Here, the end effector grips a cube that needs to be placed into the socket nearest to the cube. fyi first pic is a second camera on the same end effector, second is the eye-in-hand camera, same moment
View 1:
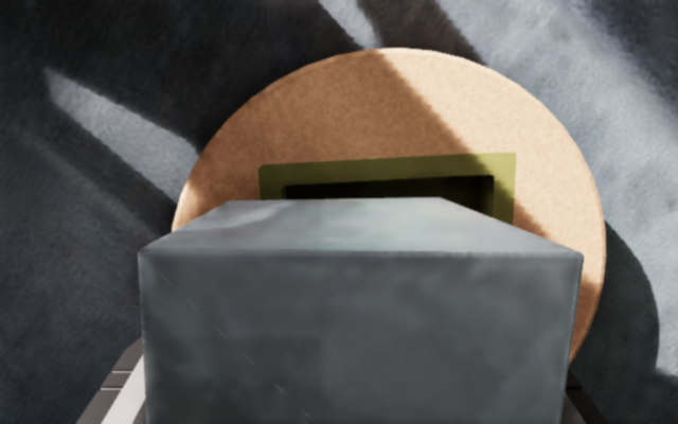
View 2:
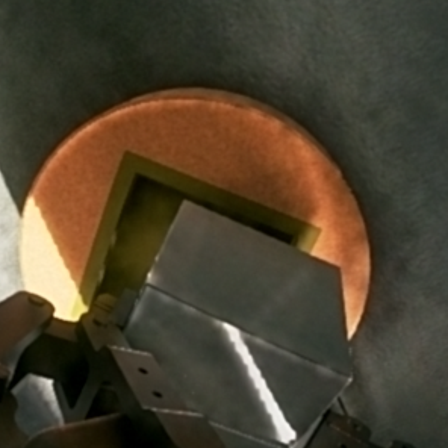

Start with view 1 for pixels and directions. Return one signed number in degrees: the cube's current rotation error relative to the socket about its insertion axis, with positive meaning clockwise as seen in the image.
2

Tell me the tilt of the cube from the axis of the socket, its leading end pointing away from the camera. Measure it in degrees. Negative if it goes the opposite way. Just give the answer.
1
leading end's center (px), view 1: (336, 299)
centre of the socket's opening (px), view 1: (390, 281)
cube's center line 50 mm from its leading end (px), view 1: (338, 398)
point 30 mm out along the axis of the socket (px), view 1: (407, 322)
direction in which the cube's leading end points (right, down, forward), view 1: [-0.02, -0.18, 0.98]
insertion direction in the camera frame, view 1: [-0.03, -0.20, 0.98]
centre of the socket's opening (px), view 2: (186, 279)
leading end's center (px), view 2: (229, 302)
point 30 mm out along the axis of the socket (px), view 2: (174, 313)
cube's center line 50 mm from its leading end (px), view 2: (217, 375)
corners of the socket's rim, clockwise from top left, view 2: (135, 171), (299, 237), (232, 370), (87, 312)
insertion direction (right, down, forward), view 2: [0.10, -0.26, 0.96]
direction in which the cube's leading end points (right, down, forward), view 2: [0.10, -0.28, 0.95]
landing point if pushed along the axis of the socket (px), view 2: (230, 292)
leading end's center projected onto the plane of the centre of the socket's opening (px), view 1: (335, 289)

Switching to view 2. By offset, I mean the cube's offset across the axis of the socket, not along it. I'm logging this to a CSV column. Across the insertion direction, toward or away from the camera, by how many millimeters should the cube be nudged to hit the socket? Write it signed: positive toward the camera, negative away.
1.3

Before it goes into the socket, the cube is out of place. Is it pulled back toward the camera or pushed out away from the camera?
Pushed out
